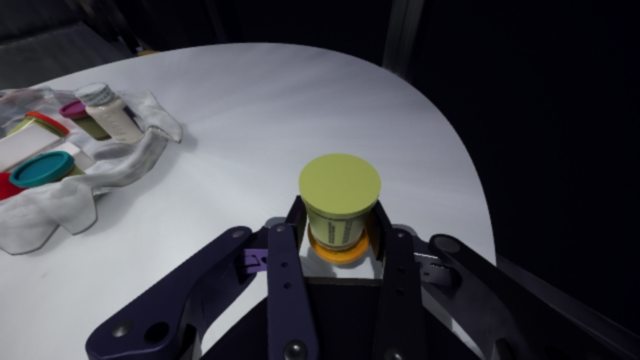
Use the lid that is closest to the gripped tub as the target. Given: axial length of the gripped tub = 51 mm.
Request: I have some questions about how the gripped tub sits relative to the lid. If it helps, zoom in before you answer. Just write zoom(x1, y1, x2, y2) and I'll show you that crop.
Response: zoom(270, 160, 400, 290)
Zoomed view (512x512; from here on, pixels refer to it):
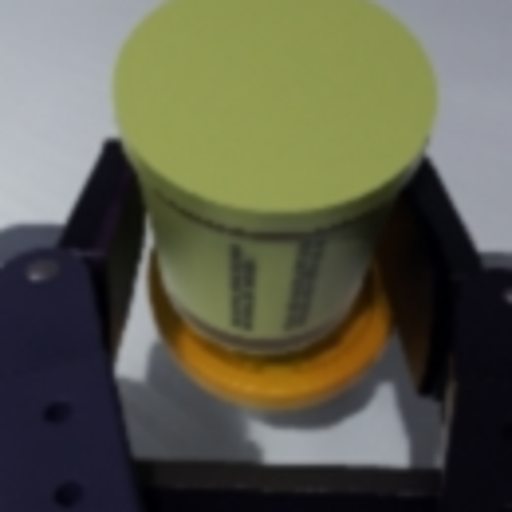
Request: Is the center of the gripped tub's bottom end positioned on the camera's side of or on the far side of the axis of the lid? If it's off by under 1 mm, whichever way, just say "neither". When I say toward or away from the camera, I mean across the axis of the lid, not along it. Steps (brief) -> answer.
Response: Lower end at [260, 262], lid at [272, 268]
Gap along the axis ≈ 8.2 mm
Pushed straight in, it lands at [259, 282]
Its miss has a component of 14.8 px towards the camera
Scale that way ≈ 4.61 px/mm
Offset = 14.8 / 4.61 = 3.2 mm
Answer: camera's side
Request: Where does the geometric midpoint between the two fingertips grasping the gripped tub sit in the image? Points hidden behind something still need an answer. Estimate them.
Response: [261, 192]
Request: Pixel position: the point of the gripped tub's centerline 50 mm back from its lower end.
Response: [270, 83]
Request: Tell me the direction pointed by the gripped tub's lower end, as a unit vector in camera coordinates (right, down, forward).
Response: [0.03, 0.68, 0.73]
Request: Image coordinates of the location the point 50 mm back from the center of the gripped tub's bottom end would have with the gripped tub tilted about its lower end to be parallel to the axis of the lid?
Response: [264, 92]
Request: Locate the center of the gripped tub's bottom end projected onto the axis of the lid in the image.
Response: [273, 247]
